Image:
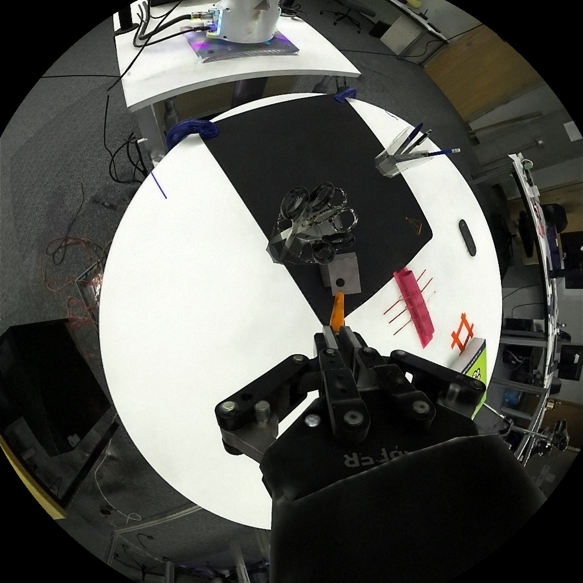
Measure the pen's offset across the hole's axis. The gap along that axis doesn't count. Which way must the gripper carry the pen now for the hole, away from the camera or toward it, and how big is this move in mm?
Toward the camera, 7.9 mm.
